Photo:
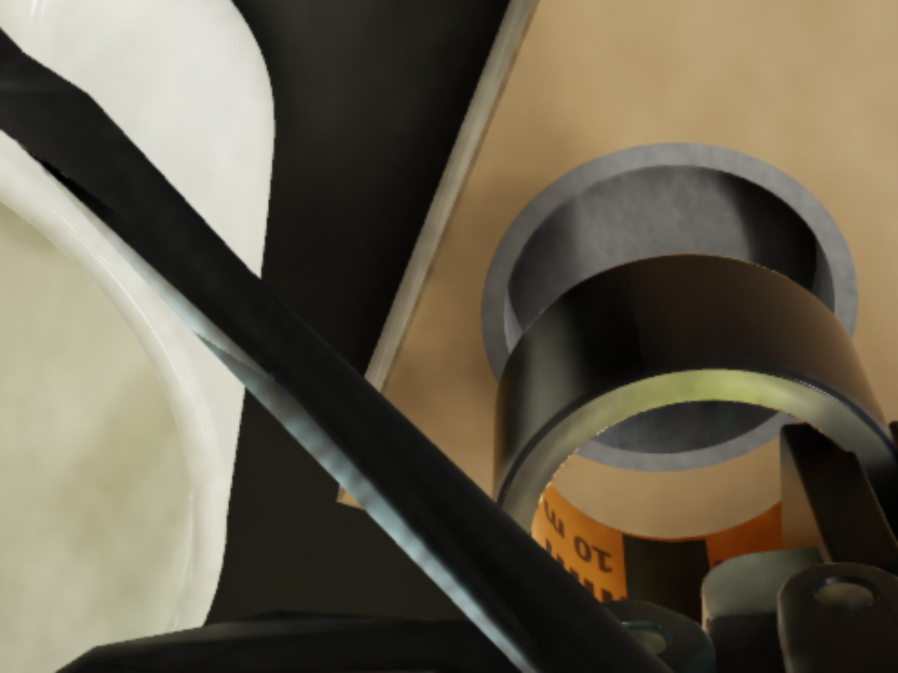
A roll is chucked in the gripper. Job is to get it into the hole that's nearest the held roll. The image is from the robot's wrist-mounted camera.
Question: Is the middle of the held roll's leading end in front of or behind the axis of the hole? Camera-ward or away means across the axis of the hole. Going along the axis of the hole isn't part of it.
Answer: in front

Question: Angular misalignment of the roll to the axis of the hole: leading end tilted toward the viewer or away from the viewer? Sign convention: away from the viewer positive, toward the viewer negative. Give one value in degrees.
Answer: -1

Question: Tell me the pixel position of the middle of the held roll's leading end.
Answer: (679, 416)

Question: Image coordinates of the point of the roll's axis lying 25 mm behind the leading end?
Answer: (698, 542)

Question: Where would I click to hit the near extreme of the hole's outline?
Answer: (644, 167)

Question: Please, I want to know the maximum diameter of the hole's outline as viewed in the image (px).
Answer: 331 px

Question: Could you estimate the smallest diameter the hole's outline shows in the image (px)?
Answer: 286 px

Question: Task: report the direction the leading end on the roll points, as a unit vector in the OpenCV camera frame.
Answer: [0.00, -0.42, 0.91]

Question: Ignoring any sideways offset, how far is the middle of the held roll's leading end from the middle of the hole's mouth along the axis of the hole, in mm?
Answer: 32.2 mm

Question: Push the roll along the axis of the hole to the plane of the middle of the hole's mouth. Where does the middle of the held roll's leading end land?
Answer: (660, 295)

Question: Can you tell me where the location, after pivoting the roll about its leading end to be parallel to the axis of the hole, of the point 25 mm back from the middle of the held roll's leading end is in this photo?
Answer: (699, 540)
